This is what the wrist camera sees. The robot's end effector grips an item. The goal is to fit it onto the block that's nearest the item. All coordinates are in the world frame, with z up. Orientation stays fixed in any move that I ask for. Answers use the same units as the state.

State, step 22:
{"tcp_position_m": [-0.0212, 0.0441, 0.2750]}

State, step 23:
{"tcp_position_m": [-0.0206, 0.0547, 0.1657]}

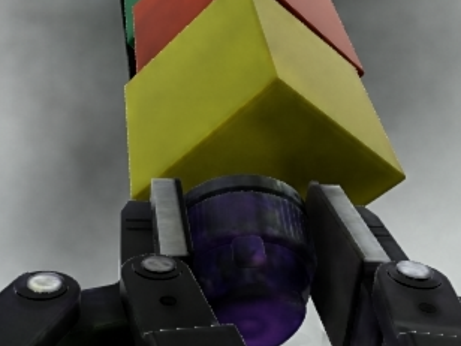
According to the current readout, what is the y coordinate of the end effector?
0.0547
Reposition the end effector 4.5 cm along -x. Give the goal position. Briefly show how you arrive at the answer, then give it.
Now at [-0.0206, 0.0547, 0.1657]
Move by [-0.0450, 0.0000, 0.0000]
x: -0.0206 - 0.0450 = -0.0656
y: 0.0547 + 0.0000 = 0.0547
z: 0.1657 + 0.0000 = 0.1657
=> [-0.0656, 0.0547, 0.1657]
